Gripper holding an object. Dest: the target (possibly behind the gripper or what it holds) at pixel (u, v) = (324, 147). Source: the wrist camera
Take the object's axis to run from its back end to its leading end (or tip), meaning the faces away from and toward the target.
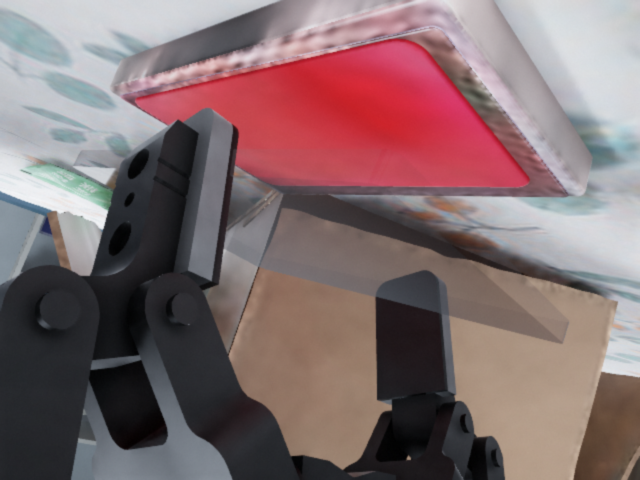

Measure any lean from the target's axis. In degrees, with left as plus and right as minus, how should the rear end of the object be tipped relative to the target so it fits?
-5°

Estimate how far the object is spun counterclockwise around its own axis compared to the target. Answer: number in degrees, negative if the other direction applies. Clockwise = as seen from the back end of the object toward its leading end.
+1

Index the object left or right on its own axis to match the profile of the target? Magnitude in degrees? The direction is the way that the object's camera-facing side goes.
right, 1 degree

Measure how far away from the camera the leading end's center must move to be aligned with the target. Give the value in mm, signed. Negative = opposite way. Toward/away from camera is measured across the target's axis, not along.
+4.9

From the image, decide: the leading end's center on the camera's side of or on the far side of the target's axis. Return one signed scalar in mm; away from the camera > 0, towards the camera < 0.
-4.9

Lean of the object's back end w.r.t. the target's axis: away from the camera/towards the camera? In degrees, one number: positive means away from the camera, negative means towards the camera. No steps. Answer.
0
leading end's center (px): x=297, y=228
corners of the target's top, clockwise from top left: x=116, y=99, x=432, y=25, x=575, y=205, x=281, y=195
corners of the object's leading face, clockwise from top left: x=76, y=150, x=394, y=148, x=579, y=328, x=265, y=255
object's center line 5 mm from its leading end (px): x=290, y=244
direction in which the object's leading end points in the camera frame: [0.37, -0.90, 0.20]
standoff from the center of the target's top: 27.1 mm
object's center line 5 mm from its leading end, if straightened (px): x=292, y=245
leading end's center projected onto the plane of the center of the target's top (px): x=325, y=141
